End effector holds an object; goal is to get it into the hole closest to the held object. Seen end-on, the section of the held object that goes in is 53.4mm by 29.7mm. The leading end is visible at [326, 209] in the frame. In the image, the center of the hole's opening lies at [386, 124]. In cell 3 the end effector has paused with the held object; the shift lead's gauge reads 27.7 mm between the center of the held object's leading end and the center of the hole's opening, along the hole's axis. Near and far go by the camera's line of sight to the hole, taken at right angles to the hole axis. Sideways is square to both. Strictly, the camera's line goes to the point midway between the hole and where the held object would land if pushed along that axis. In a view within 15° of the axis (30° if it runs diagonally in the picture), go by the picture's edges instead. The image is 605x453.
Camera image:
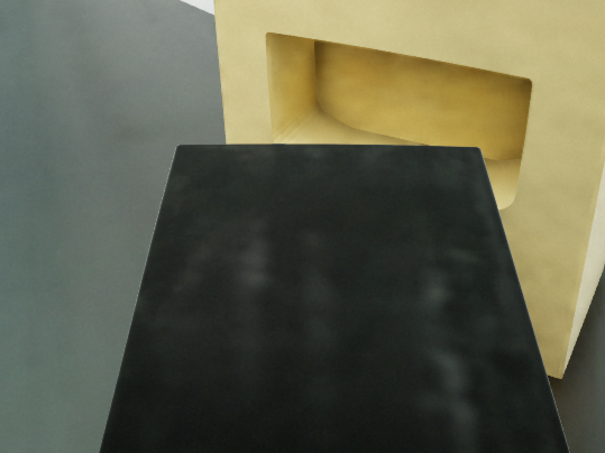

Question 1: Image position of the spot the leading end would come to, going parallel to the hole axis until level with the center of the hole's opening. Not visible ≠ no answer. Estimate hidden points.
[385, 141]
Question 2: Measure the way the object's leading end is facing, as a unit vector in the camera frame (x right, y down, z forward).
[0.05, -0.57, 0.82]
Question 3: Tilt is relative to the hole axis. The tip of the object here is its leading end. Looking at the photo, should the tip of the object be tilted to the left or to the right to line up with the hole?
To the right.
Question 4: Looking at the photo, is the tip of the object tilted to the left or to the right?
To the left.
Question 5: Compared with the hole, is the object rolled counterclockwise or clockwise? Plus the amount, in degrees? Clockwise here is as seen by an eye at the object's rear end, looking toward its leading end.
2° clockwise
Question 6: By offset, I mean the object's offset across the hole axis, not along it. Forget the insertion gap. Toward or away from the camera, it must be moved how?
Toward the camera
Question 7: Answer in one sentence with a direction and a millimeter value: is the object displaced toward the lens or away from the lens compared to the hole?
It is displaced 3.4 mm away from the lens.
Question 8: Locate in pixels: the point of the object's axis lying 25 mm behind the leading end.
[326, 301]
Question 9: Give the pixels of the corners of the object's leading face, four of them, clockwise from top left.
[175, 140], [481, 141], [463, 272], [189, 269]
